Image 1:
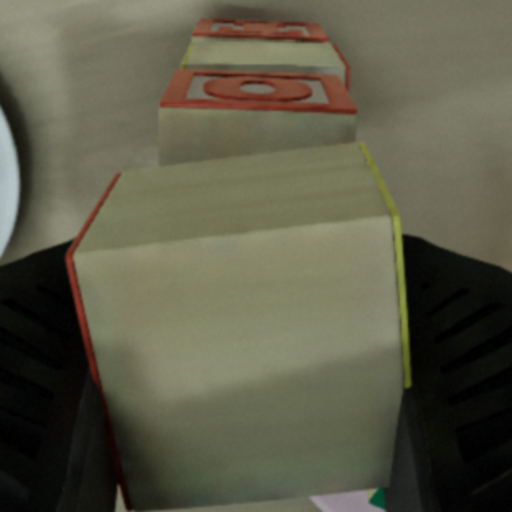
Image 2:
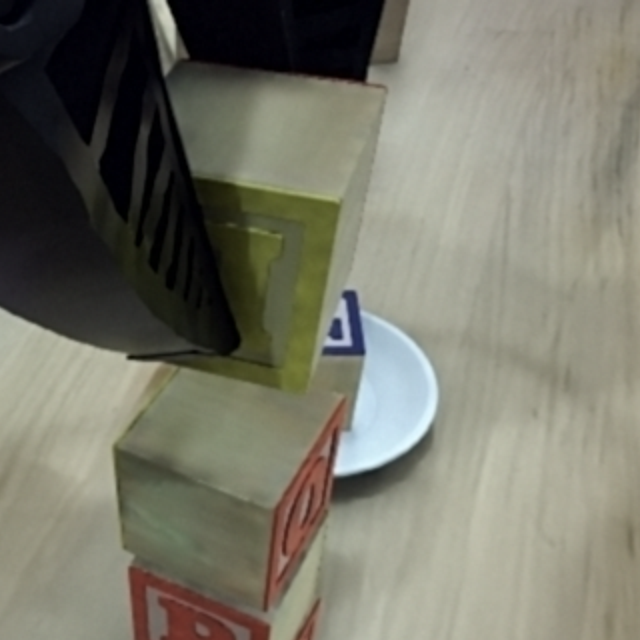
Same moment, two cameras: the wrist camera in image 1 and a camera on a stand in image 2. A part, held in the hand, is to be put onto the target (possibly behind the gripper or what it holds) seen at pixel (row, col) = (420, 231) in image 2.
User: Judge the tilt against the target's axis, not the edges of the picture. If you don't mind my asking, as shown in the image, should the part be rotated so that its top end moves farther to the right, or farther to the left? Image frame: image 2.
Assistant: Its top end should move 2° farther to the left.

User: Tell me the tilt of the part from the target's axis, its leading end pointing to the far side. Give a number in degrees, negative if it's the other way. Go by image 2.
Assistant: 0

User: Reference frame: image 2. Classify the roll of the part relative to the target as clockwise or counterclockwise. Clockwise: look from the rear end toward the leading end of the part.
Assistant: Counterclockwise

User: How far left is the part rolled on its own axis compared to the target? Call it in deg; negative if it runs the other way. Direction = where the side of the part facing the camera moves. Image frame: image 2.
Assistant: -10

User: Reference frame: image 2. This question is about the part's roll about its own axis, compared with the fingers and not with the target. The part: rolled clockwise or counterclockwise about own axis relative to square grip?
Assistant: Counterclockwise

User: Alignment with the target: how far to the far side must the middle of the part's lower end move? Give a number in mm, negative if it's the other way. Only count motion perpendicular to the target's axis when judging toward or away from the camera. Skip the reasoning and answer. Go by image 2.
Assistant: -0.3
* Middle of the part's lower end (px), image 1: [254, 267]
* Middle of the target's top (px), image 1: [254, 203]
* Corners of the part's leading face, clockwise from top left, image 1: [116, 171], [364, 140], [382, 355], [157, 381]
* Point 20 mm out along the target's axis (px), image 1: [255, 254]
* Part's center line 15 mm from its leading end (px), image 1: [253, 318]
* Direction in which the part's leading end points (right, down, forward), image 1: [0.00, -0.35, 0.94]
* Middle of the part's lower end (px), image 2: [233, 309]
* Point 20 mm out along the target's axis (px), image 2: [236, 326]
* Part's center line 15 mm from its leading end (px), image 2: [241, 220]
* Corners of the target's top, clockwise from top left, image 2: [192, 344], [349, 396], [279, 512], [110, 445]
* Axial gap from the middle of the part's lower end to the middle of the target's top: 22.9 mm
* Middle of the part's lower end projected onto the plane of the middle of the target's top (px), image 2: [228, 419]
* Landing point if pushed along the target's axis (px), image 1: [253, 207]
